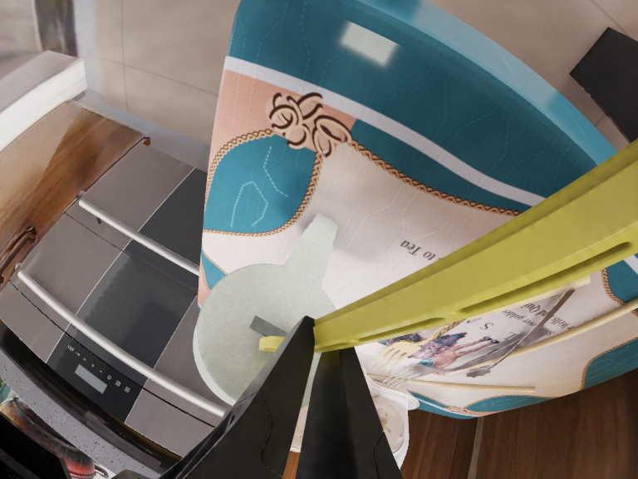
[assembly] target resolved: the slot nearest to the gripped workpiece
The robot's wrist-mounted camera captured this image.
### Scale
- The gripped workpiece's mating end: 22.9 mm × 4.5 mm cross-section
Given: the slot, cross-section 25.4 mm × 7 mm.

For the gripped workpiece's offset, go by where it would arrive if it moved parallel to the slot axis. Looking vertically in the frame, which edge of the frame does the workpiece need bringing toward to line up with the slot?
The top edge
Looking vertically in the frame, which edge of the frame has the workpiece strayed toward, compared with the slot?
The bottom edge
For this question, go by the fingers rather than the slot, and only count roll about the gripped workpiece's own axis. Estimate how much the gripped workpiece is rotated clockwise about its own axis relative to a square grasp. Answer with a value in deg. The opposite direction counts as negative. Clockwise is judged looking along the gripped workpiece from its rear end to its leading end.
-14
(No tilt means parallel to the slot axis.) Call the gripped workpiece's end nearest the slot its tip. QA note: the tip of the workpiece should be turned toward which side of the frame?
Left
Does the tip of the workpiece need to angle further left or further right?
Further left
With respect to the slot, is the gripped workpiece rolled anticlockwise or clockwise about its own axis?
Anticlockwise
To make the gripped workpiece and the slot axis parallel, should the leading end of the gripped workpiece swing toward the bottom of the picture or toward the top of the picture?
Down
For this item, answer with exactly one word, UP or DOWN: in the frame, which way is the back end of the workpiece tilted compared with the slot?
DOWN
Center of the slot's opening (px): [276, 334]
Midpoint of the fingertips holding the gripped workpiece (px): [325, 328]
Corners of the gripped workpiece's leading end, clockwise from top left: [259, 340], [302, 347], [301, 356], [257, 350]
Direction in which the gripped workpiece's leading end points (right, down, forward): [-0.38, 0.39, 0.84]
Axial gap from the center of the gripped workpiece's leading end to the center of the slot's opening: 2 mm
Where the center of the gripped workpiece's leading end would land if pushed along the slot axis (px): [279, 349]
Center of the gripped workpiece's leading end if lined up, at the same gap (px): [277, 333]
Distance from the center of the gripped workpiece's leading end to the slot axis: 7 mm
